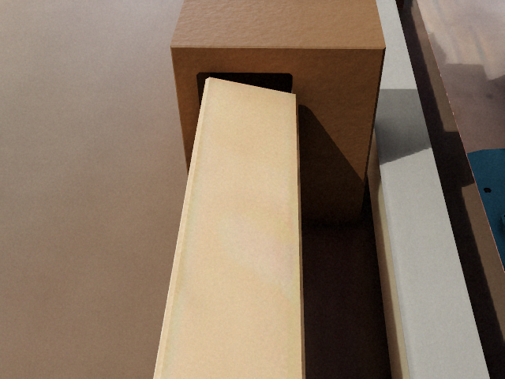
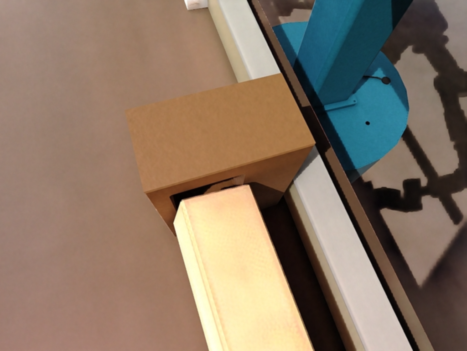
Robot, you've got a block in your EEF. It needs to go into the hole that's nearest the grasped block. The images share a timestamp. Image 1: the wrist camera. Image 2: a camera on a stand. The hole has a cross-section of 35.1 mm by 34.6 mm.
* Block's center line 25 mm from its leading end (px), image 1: [240, 166]
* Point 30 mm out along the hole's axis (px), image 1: [240, 165]
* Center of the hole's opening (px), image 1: [245, 112]
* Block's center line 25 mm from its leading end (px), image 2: [225, 253]
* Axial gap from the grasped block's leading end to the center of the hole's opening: 2.6 mm
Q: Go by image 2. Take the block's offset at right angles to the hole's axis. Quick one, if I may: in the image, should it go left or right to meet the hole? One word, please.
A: right
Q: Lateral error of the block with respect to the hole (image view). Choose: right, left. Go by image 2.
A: Left
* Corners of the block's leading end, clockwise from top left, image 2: [180, 199], [250, 182], [231, 207], [172, 222]
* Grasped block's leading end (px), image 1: [243, 121]
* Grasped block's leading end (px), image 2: [209, 203]
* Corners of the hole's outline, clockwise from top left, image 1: [196, 72], [292, 73], [290, 149], [203, 148]
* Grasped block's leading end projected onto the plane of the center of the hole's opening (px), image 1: [244, 117]
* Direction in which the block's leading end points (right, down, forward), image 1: [0.04, -0.70, 0.71]
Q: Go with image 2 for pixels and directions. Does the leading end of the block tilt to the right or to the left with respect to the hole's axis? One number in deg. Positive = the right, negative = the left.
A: -0.8
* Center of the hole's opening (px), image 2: [209, 197]
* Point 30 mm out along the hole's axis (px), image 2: [228, 257]
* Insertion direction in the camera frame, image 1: [0.05, -0.69, 0.72]
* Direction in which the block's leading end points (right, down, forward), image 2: [-0.33, -0.88, 0.33]
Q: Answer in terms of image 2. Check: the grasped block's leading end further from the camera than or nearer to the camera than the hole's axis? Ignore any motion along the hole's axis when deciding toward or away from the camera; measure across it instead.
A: Further
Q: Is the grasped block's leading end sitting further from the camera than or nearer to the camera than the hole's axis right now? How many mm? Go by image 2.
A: 2.0 mm further
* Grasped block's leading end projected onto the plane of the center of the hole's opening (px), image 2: [207, 198]
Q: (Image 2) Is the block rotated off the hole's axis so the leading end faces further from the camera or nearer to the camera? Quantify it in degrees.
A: 1.1° nearer
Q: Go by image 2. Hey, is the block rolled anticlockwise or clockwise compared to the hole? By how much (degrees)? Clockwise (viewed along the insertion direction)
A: 13.3° clockwise
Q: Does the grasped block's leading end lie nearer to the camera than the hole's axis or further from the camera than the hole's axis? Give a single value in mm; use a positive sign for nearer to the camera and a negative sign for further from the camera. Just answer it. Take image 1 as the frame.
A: -2.1
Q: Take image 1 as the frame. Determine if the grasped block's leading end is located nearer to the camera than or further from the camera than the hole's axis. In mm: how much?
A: 2.1 mm further
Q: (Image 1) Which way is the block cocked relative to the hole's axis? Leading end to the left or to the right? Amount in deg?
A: 1.0° left
